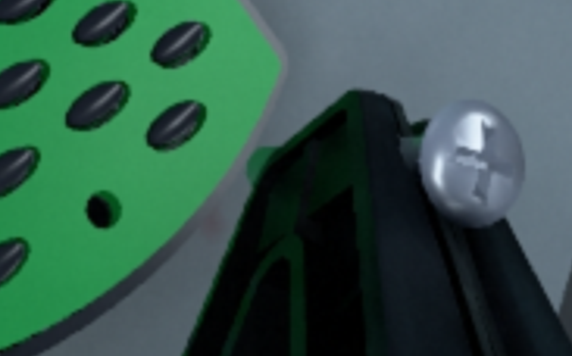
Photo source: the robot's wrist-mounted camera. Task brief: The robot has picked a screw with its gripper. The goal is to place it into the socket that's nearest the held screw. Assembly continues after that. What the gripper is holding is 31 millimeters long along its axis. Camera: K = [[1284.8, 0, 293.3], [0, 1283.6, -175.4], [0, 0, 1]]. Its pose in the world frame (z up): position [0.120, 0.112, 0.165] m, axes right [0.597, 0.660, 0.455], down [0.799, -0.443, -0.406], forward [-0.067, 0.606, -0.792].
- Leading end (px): [266, 169]
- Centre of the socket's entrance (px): [103, 209]
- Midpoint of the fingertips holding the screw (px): [358, 163]
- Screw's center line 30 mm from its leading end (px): [477, 162]
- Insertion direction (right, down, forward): [-0.46, 0.41, 0.79]
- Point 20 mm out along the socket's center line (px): [169, 176]
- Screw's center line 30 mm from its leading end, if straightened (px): [469, 80]
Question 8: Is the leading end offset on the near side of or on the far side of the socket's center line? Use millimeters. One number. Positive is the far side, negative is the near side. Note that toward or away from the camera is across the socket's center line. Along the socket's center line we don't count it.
-4.0
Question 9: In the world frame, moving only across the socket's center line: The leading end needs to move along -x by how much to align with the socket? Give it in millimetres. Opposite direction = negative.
2.1
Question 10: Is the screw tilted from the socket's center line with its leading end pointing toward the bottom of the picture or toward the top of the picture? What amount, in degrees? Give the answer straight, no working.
Up, 9°
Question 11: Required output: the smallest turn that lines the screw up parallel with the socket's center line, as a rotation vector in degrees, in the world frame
[-6, -8, 0]
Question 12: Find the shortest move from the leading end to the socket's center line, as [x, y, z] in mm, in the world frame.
[-2.1, 4.6, 0.0]
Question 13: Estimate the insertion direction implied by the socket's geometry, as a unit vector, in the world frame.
[0.00, 0.00, -1.00]
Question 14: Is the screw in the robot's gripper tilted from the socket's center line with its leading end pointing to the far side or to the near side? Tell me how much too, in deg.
Far side, 4°
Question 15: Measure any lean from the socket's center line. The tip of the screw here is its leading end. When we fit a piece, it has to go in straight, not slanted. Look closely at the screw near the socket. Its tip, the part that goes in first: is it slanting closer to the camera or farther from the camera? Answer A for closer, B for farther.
B
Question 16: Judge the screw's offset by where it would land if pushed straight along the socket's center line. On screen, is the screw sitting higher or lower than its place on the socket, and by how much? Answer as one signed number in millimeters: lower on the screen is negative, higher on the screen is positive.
-3.1 mm
